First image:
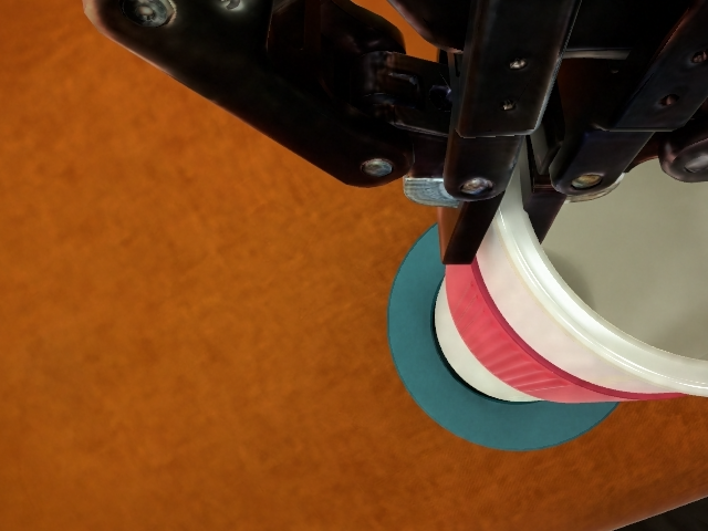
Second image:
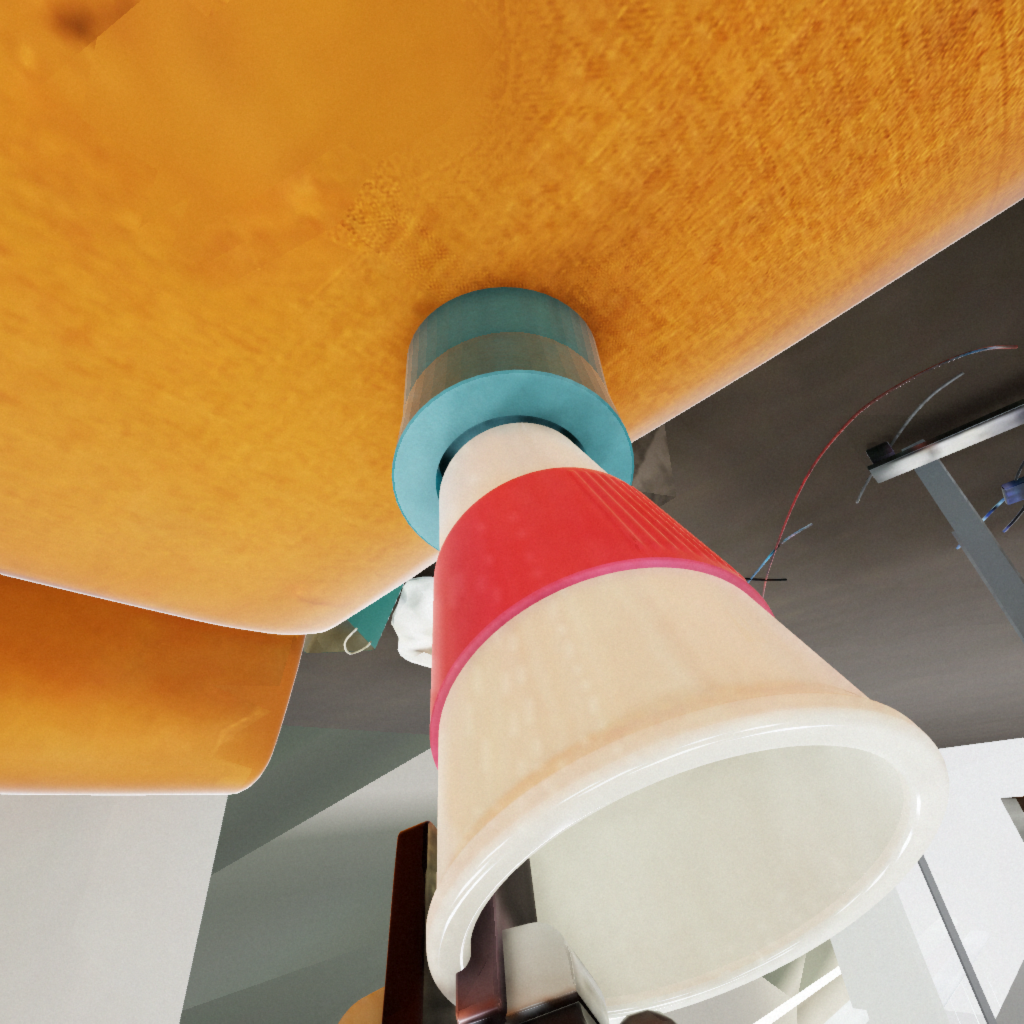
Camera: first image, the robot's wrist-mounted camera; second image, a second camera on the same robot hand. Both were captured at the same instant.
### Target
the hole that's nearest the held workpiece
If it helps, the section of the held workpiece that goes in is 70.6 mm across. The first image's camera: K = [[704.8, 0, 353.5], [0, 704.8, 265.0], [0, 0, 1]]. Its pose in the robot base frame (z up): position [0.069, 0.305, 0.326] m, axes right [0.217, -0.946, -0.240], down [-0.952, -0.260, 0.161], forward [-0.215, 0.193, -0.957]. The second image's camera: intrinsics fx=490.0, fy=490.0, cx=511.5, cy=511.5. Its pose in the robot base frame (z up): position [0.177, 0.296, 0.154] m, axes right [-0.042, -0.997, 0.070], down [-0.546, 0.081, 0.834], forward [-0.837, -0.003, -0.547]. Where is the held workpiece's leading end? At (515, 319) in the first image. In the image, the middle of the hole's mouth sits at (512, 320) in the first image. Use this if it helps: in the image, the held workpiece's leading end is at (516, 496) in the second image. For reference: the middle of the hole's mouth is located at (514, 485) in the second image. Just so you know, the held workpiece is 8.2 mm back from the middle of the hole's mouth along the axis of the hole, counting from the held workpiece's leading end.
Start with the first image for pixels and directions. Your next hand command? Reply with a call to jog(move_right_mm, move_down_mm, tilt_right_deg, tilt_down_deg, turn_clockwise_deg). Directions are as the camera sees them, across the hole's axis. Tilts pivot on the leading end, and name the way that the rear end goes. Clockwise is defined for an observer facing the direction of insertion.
jog(-0.3, 0.0, -10, 8, 0)
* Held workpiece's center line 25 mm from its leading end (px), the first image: (530, 307)
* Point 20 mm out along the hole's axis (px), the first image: (516, 318)
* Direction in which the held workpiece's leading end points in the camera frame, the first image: [-0.03, 0.27, 0.96]
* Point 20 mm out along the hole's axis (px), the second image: (517, 513)
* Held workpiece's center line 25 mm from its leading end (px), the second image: (528, 523)
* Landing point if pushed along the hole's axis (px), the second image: (515, 485)
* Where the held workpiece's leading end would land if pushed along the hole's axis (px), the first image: (513, 320)
